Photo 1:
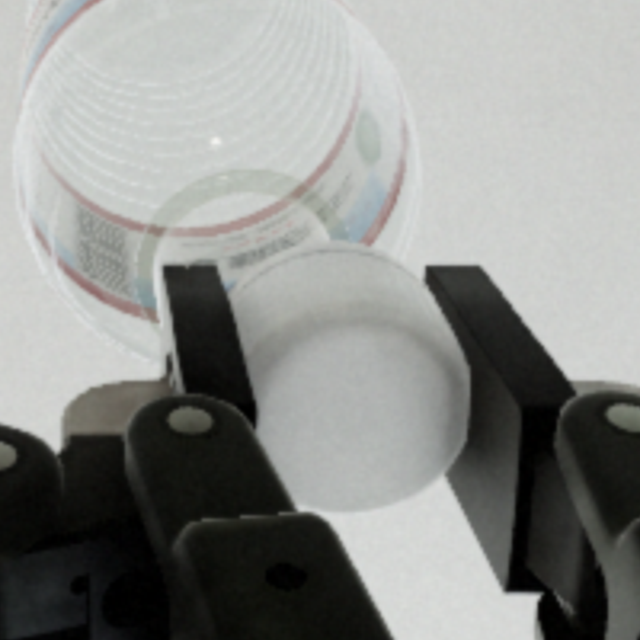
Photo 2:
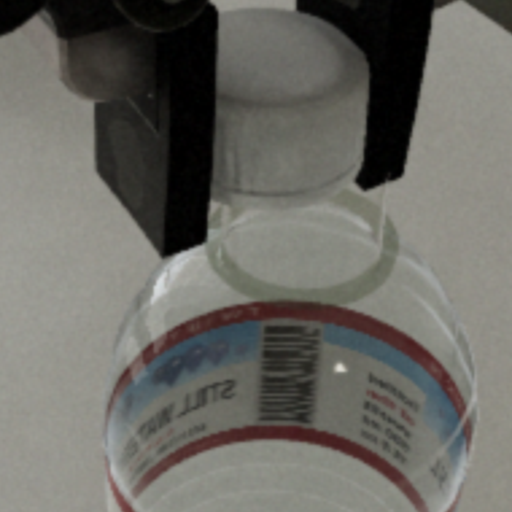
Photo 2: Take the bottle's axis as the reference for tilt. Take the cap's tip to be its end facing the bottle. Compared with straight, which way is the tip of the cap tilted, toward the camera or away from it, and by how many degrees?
Away from the camera, 2°
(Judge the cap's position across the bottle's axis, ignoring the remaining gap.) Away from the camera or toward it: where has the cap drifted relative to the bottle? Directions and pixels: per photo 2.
Toward it
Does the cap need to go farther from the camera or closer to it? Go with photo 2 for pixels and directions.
Farther from the camera, by 3.8 mm.
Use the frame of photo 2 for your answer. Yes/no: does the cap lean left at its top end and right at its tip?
no
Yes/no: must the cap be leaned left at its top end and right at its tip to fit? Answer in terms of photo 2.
yes
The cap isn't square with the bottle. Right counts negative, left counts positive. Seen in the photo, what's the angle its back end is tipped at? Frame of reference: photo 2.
-2°
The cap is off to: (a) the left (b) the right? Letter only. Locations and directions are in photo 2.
a
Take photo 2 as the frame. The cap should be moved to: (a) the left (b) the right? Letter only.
b
